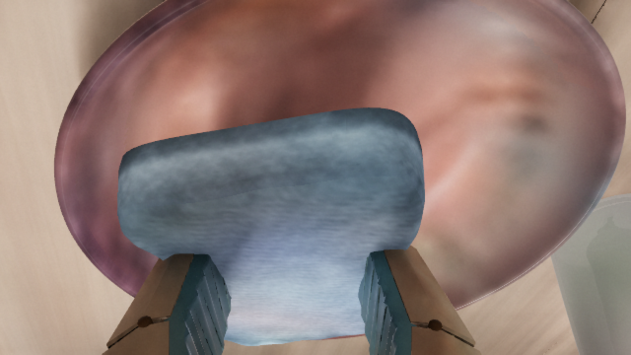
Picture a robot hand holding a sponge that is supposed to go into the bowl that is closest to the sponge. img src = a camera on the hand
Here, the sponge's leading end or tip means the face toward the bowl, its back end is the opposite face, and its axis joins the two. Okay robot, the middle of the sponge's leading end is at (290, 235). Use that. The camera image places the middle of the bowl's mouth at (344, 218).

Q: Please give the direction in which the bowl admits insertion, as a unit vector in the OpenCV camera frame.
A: [-0.09, -0.73, 0.68]
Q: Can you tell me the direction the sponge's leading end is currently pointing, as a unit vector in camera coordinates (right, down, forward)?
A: [-0.06, -0.85, 0.53]
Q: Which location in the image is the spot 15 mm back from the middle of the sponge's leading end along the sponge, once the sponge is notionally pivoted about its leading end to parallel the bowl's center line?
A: (293, 273)
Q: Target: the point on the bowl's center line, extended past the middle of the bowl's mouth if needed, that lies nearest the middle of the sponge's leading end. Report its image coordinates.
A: (351, 259)
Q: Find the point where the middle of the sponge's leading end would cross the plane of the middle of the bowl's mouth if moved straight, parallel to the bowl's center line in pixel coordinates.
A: (287, 192)
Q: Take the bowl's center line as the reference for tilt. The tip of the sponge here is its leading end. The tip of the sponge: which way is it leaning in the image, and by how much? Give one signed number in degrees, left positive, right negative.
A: -2.4°
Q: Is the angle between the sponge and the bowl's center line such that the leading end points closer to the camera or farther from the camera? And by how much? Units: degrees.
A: 10.7 degrees closer
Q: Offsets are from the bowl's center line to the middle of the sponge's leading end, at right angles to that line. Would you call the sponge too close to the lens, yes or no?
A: Yes
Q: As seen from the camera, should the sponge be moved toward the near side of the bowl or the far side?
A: far
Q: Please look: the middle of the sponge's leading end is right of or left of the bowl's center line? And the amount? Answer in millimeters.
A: 19.8 mm left
